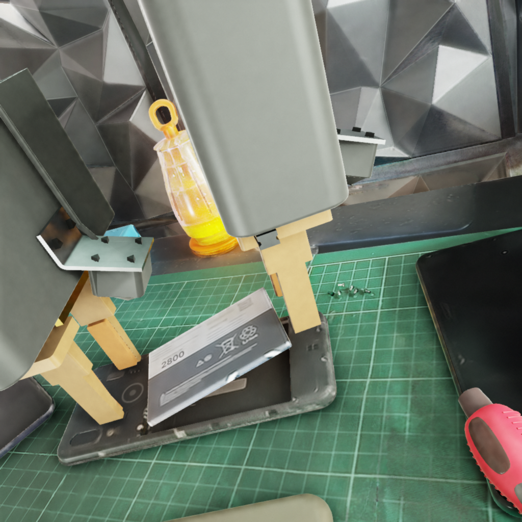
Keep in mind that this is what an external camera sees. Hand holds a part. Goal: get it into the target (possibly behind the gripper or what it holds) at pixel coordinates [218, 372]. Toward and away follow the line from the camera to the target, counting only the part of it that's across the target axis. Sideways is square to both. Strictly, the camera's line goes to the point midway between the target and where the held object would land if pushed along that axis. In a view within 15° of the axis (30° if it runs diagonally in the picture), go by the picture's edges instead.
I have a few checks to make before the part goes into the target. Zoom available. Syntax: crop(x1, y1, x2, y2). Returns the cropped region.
crop(80, 220, 360, 500)
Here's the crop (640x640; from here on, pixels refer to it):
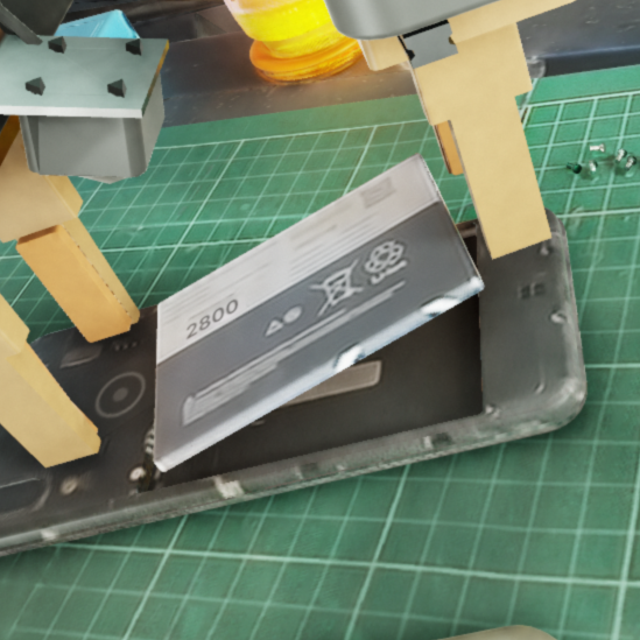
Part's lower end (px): [308, 302]
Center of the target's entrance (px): [316, 349]
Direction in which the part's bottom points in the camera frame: [0.48, 0.77, 0.43]
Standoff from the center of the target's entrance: 16 mm
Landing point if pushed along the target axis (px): [335, 351]

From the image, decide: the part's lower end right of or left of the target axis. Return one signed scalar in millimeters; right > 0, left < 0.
+4

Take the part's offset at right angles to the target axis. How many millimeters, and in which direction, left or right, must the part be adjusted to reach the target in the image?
4 mm, left

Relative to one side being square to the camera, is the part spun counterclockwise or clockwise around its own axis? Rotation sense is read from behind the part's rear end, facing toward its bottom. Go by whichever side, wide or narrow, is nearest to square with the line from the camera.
Clockwise

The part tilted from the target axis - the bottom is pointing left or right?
Right

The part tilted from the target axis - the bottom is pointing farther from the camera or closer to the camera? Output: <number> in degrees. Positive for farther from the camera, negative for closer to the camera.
-6

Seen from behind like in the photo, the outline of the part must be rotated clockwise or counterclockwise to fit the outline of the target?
clockwise

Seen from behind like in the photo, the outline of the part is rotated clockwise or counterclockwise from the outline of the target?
counterclockwise

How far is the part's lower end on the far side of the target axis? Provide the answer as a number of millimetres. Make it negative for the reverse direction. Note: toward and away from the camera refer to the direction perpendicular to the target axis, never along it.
-4
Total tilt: 9°
